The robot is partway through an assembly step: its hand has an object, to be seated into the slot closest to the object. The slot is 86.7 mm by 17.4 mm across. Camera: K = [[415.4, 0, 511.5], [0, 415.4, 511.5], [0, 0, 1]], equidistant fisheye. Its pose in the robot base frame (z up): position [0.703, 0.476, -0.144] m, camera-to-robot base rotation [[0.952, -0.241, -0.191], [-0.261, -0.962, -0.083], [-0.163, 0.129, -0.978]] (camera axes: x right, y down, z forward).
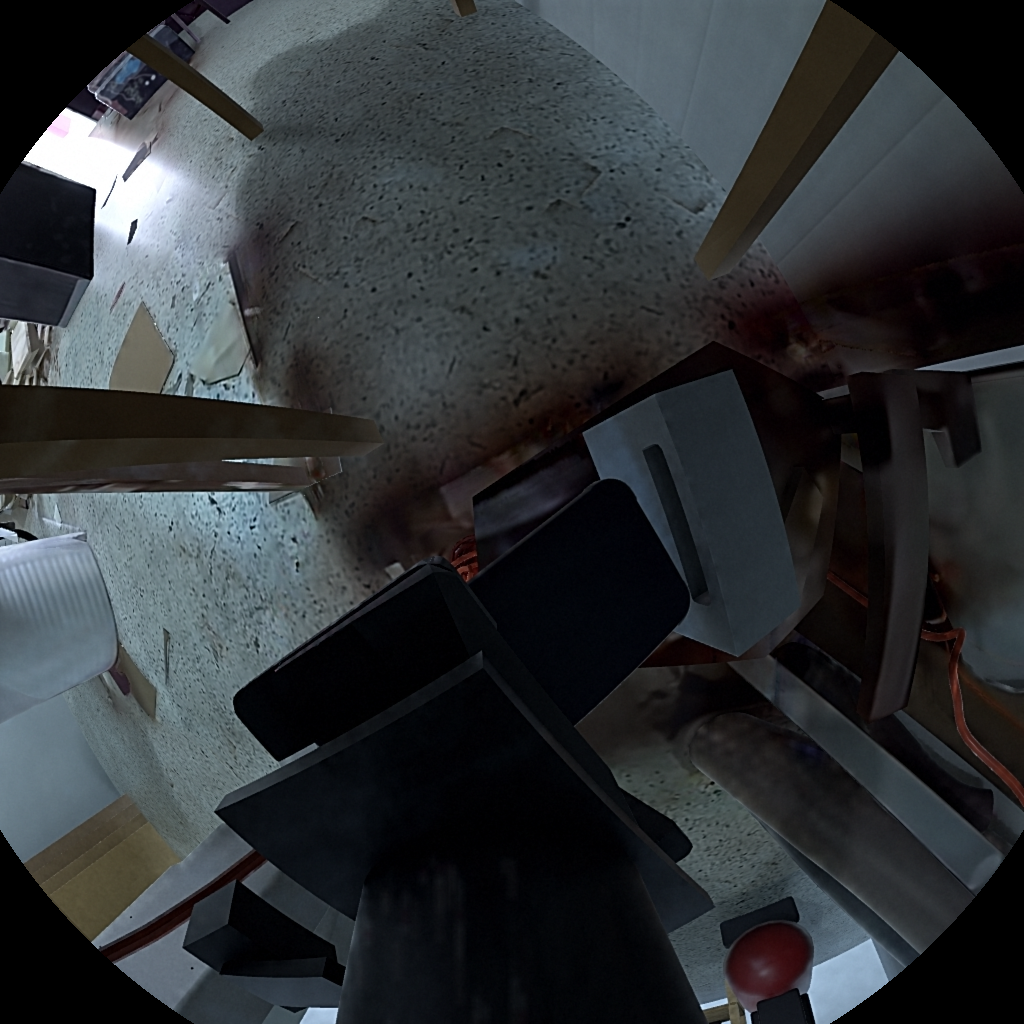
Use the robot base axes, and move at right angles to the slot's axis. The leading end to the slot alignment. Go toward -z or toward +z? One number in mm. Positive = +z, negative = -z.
0.2
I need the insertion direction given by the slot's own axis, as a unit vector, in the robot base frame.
[0.91, 0.11, -0.40]
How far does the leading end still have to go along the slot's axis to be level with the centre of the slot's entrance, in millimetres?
14.6 mm
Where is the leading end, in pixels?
(656, 540)
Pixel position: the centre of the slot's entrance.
(679, 528)
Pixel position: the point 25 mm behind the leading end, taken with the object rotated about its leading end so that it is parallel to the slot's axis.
(614, 562)
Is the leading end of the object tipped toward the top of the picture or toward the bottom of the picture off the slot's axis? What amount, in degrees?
14° up
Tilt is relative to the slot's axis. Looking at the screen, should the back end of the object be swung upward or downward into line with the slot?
upward
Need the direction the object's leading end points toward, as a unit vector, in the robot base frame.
[0.81, 0.32, -0.49]
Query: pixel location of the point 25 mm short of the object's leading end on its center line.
(622, 572)
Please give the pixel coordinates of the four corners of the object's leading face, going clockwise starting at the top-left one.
(615, 483), (628, 479), (694, 594), (679, 592)
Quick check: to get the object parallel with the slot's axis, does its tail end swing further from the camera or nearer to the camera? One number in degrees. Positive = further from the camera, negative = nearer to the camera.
3
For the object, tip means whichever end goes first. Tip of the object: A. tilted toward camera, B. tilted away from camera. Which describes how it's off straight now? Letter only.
B
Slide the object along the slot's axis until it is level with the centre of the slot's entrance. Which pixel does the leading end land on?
(679, 528)
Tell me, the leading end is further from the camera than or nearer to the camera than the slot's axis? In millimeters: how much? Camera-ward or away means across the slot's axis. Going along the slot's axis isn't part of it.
0.3 mm further
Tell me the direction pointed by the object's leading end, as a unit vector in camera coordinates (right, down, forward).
[0.77, -0.56, 0.30]
